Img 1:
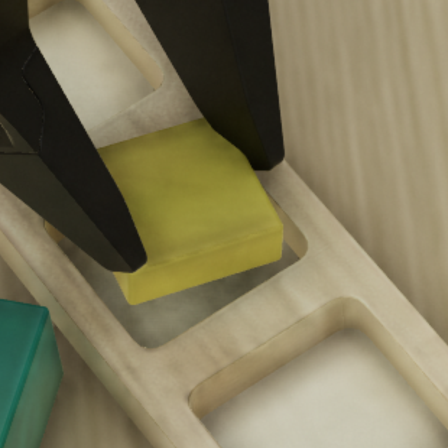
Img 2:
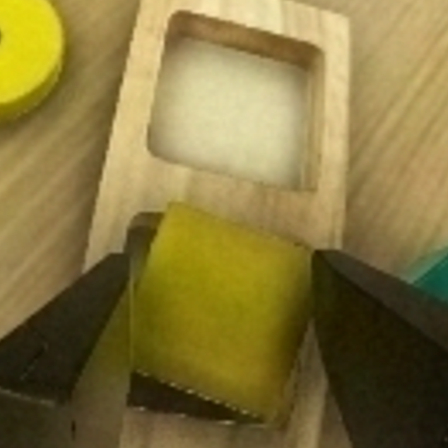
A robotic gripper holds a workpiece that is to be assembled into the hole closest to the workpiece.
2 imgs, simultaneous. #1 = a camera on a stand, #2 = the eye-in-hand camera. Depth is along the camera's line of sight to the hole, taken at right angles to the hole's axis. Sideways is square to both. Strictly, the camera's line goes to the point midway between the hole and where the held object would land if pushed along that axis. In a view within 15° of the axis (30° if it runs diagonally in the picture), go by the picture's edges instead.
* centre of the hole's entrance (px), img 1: (175,233)
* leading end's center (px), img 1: (176,225)
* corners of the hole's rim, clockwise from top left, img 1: (35,217), (203,117), (316,249), (146,355)
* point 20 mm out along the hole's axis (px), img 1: (165,175)
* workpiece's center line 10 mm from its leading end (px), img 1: (177,192)
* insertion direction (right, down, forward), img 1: [0.03, 0.57, 0.82]
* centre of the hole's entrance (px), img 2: (211,320)
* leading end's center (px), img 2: (215,314)
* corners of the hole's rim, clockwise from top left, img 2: (131,206), (314,245), (289,431), (93,400)
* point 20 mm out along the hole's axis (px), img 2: (239,307)
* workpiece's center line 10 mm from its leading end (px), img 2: (221,307)
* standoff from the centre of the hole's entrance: 4 mm
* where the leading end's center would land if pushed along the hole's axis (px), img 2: (211,316)
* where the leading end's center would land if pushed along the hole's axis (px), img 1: (177,235)

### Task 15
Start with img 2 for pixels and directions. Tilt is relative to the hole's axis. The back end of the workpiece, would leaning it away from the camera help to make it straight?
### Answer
Yes

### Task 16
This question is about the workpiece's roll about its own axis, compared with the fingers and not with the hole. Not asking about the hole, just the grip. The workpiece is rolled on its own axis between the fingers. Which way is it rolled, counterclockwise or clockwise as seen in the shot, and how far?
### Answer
Clockwise, 22.4°

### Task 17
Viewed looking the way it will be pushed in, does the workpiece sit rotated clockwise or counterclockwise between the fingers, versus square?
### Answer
clockwise

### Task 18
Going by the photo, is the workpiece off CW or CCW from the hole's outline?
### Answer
It's off 11.6° CW.

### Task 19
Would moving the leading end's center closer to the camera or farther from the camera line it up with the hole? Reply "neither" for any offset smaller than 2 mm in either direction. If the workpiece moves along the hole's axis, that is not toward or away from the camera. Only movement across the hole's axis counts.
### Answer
neither

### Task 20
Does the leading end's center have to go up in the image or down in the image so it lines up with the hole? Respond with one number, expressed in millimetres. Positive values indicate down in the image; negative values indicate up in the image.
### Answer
1

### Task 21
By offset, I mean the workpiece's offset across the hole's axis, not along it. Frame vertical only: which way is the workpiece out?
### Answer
Toward the top

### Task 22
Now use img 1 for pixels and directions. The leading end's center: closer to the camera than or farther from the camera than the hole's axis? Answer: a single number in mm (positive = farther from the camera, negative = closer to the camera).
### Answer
-1
